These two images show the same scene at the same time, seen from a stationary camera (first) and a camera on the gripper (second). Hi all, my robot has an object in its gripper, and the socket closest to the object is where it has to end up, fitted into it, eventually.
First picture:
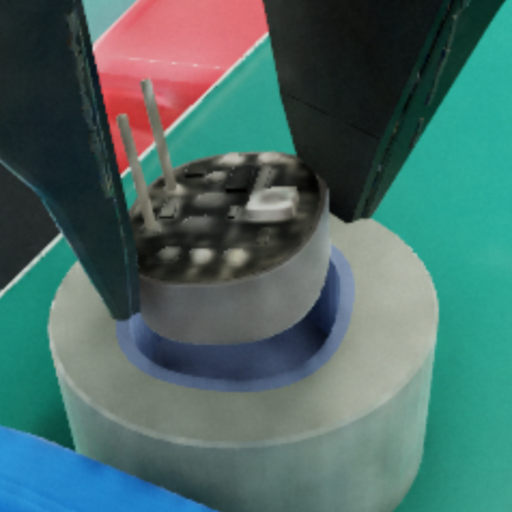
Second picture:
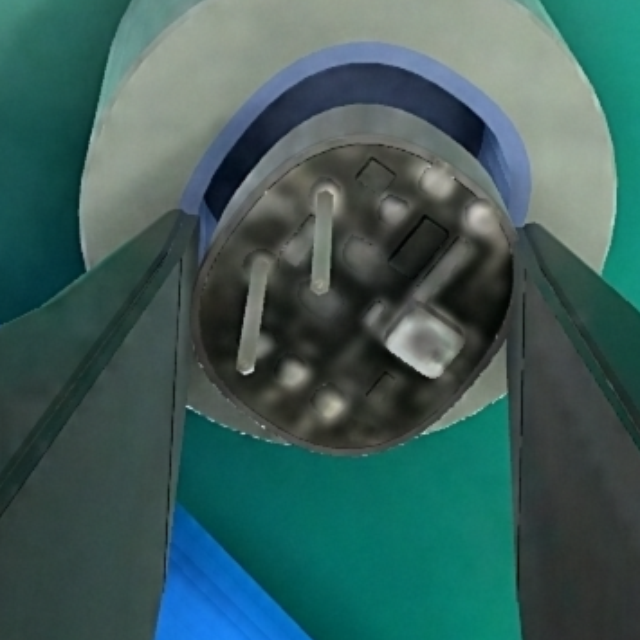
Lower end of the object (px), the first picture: (233, 279)
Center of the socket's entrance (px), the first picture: (233, 300)
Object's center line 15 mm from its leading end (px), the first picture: (212, 181)
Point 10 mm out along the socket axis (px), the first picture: (229, 240)
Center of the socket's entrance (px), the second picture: (354, 214)
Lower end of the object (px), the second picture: (357, 244)
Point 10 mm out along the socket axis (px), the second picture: (363, 272)
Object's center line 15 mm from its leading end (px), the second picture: (356, 326)
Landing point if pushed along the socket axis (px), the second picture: (353, 221)
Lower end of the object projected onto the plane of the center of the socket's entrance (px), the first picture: (235, 303)
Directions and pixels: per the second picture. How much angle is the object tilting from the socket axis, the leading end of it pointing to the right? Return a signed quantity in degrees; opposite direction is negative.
4
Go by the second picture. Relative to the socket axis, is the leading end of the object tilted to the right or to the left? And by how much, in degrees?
4° right
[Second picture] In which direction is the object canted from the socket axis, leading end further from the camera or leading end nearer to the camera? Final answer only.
Further
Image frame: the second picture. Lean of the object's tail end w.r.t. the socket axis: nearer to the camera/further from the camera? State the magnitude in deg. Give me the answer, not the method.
5° nearer
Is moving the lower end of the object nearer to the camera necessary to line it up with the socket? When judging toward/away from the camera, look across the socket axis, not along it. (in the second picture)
Yes
